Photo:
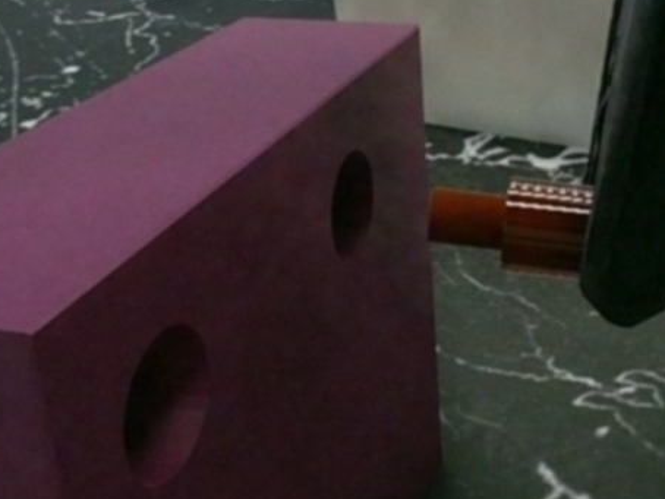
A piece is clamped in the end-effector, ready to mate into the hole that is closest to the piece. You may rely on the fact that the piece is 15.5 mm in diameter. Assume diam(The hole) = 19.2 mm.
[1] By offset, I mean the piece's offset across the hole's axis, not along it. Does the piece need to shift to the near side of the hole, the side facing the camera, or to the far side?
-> far

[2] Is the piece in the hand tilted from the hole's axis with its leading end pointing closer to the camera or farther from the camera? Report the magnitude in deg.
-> Closer, 13°

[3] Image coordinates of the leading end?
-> [431, 214]

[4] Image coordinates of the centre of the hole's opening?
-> [353, 205]

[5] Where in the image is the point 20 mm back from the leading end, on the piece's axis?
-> [552, 229]

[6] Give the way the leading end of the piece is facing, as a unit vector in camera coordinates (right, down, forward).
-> [-0.99, -0.12, 0.00]

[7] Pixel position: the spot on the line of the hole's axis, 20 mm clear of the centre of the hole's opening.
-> [465, 214]

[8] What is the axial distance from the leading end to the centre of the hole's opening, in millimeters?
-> 15.1 mm

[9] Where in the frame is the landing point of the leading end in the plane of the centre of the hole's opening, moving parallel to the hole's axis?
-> [345, 207]
